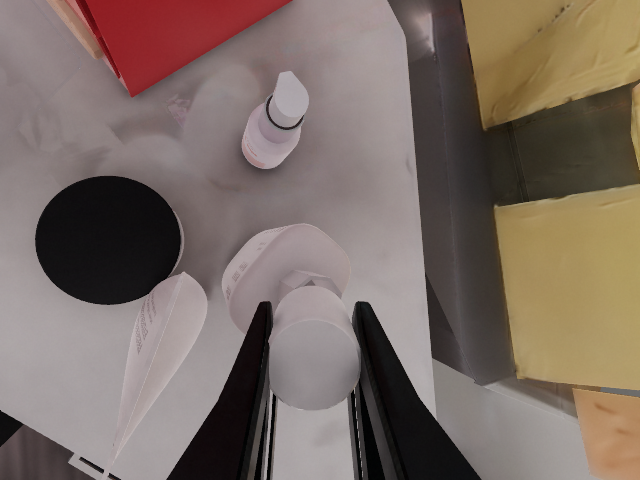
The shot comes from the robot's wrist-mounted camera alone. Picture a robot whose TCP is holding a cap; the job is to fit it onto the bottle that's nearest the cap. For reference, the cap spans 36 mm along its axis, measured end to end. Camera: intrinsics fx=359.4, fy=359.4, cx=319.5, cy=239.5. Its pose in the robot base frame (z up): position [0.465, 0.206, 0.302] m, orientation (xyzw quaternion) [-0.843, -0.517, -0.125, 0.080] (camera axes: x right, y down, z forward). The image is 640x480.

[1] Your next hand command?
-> Swing the cap's rear end 15° to the right and 4° toward the top of the picture, pivoting on its leading end. Move the cap 6.2 mm to the right and 4.9 mm toward the top of the picture. Then push it straight on.
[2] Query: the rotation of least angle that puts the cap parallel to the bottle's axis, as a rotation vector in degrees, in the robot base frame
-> [-15, 3, 0]
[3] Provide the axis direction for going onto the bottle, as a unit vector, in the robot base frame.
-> [0.00, 0.00, -1.00]
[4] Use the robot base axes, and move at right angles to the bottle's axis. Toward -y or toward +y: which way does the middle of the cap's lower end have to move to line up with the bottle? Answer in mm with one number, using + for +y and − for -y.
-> 7.8
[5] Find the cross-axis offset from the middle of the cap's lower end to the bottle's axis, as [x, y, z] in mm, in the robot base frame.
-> [-1.5, 7.8, 0.0]
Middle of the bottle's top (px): (317, 301)
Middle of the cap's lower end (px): (311, 322)
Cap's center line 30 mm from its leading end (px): (312, 356)
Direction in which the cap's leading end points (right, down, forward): [-0.03, -0.07, 1.00]
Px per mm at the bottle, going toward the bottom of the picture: 2.6
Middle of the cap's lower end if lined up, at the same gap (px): (328, 307)
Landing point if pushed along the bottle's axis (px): (301, 315)
